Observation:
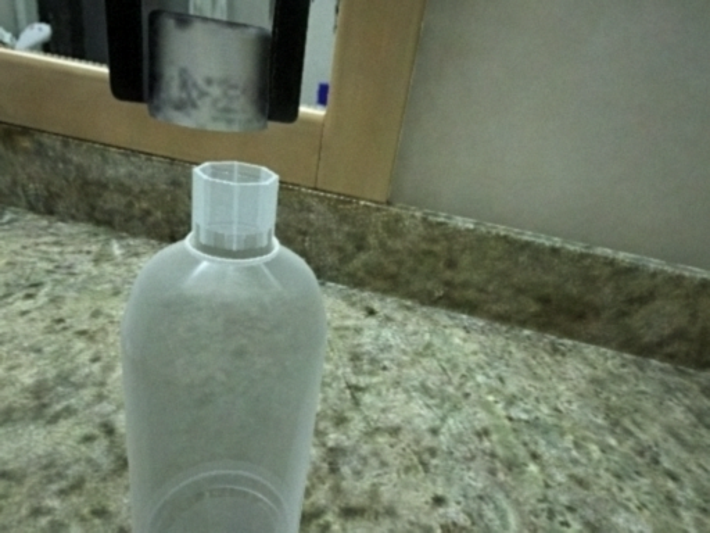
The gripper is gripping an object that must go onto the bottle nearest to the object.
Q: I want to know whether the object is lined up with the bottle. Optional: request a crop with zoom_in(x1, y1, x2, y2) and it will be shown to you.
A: zoom_in(60, 0, 310, 250)
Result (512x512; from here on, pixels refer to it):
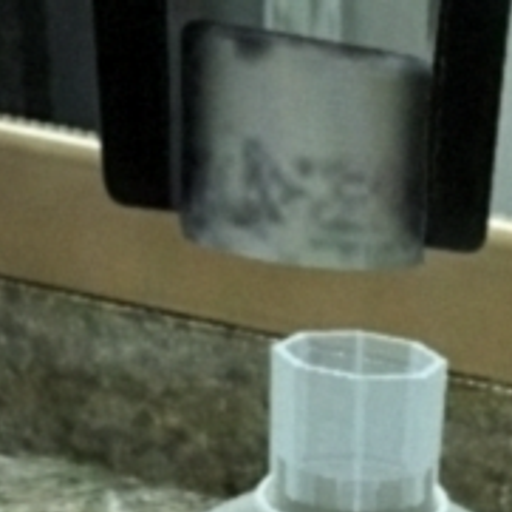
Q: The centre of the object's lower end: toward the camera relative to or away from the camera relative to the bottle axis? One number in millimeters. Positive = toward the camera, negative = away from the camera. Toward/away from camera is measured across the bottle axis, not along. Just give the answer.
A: 7.2
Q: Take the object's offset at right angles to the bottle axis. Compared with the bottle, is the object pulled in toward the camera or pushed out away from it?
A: Pulled in
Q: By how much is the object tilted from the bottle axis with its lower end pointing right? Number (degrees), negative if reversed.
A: 0
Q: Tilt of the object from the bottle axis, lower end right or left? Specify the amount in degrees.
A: 0 degrees
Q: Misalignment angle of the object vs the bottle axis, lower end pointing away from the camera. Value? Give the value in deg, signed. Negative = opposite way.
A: -1
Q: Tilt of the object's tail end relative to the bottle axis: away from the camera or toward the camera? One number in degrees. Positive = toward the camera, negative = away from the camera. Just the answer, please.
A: -1
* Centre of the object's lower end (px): [307, 243]
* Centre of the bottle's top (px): [361, 352]
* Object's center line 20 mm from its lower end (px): [312, 60]
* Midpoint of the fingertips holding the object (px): [306, 217]
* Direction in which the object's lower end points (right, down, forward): [-0.16, 0.90, 0.41]
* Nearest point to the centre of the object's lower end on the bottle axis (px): [367, 239]
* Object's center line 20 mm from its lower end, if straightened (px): [312, 60]
